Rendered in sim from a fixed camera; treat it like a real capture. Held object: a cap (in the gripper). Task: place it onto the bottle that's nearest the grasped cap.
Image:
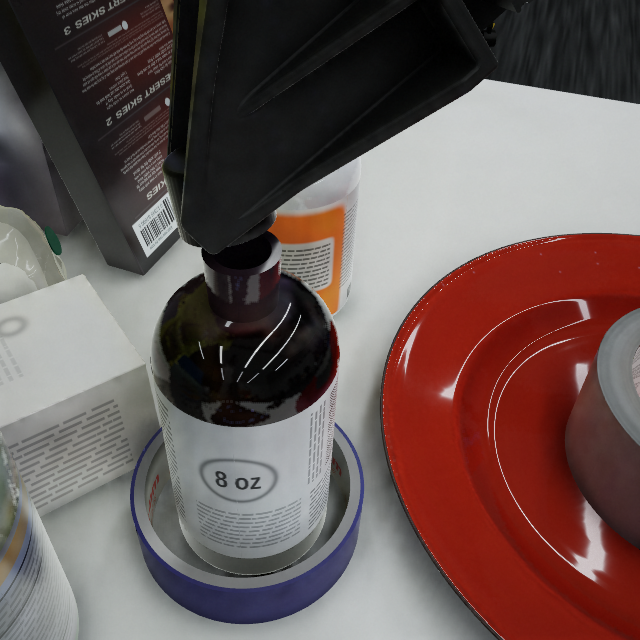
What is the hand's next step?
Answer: Tilt the cap's upper end 10° to the right and 11° nearer to the camera, pivoting on its lower end. Shift the cap 0.0033 m to the right and 0.0030 m nearer to the camera. Then slide it straight on.
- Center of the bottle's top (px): (241, 249)
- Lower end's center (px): (228, 223)
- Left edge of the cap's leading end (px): (179, 233)
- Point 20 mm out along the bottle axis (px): (238, 188)
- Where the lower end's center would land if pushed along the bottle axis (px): (229, 243)
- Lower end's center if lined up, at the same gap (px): (240, 230)
